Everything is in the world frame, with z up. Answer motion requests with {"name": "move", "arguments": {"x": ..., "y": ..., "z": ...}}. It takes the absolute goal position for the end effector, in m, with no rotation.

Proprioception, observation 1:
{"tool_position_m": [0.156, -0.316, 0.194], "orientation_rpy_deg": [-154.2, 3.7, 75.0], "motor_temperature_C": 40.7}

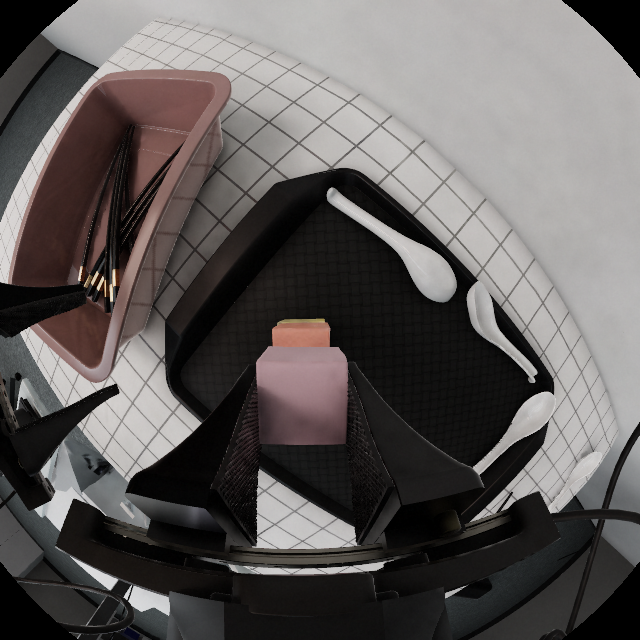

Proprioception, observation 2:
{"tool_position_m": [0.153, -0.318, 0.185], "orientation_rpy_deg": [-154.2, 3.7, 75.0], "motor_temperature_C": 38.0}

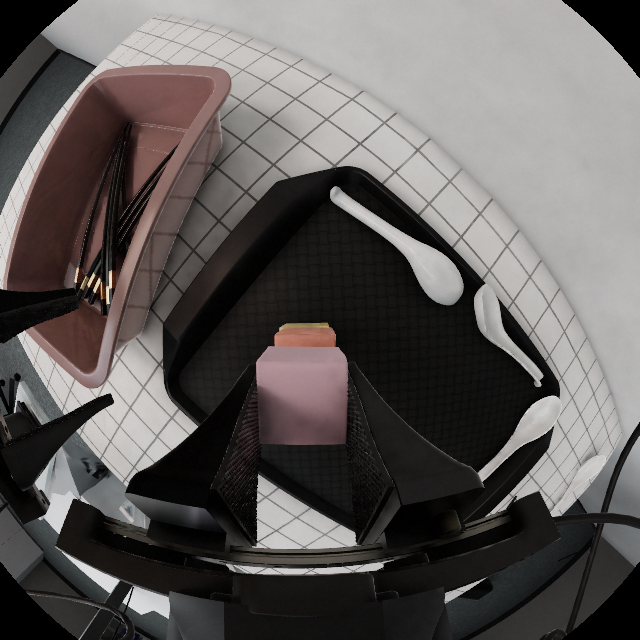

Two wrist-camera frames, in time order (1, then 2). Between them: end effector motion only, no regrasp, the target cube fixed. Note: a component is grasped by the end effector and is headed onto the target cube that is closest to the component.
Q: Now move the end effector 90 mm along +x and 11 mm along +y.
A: {"name": "move", "arguments": {"x": 0.243, "y": -0.307, "z": 0.185}}
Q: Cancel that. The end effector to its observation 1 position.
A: {"name": "move", "arguments": {"x": 0.156, "y": -0.316, "z": 0.194}}
